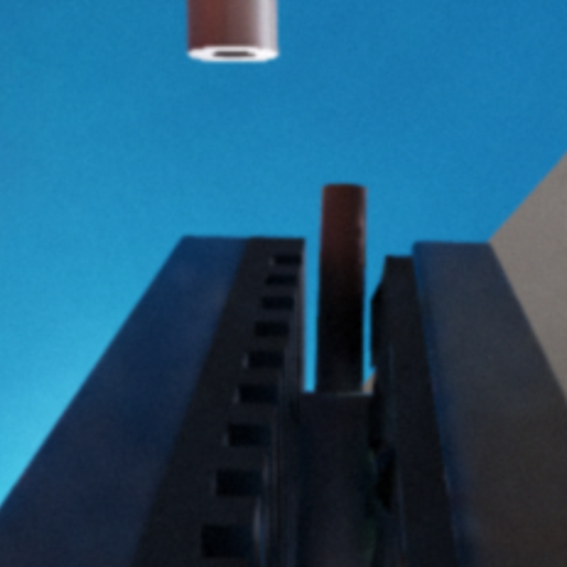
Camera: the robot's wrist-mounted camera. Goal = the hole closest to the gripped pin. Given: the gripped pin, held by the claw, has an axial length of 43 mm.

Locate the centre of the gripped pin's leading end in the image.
(344, 183)
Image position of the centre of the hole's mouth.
(233, 52)
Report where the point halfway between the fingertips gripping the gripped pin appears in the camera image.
(334, 388)
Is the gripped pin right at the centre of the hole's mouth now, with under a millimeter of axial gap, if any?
no
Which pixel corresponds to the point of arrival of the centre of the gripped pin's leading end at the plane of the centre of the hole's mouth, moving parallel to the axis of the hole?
(348, 52)
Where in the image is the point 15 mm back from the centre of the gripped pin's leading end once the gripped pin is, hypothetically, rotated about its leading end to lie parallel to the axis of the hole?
(337, 393)
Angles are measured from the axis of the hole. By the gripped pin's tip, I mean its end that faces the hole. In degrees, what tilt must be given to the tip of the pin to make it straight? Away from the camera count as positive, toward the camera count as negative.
-6°
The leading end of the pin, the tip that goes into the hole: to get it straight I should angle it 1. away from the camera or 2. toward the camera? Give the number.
2
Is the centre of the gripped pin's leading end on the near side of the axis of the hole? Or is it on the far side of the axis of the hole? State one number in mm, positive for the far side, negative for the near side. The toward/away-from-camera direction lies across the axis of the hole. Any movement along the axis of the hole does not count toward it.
-2
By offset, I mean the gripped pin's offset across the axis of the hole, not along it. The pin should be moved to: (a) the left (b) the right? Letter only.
a
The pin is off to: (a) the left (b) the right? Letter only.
b
